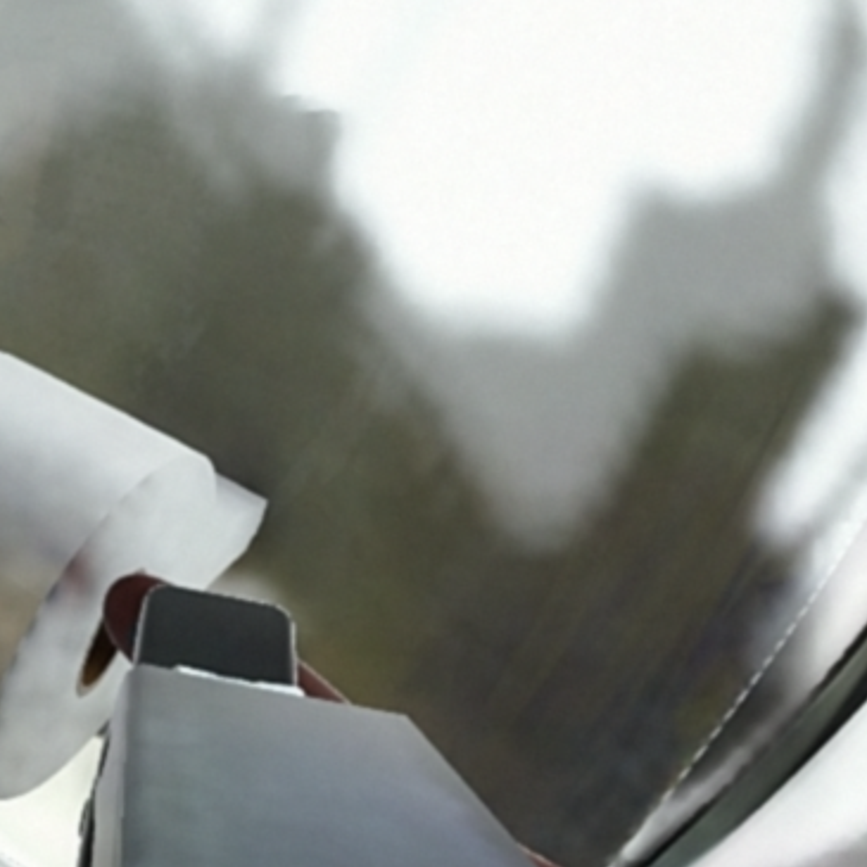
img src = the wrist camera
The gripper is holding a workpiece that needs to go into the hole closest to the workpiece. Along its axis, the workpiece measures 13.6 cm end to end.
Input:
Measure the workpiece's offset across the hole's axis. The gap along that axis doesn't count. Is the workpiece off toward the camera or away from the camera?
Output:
toward the camera
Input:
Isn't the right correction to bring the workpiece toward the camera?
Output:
No
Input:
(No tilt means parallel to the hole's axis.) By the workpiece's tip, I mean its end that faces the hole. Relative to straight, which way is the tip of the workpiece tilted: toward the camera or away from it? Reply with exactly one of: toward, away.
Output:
away
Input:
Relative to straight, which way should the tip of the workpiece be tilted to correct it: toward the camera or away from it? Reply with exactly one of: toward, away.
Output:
toward
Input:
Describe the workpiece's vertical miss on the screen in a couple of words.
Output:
Too far up
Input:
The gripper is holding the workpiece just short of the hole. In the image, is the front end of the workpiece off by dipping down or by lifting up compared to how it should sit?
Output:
up
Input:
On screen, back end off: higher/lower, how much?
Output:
Lower, 5°
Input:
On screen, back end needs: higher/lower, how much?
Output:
Higher, 5°
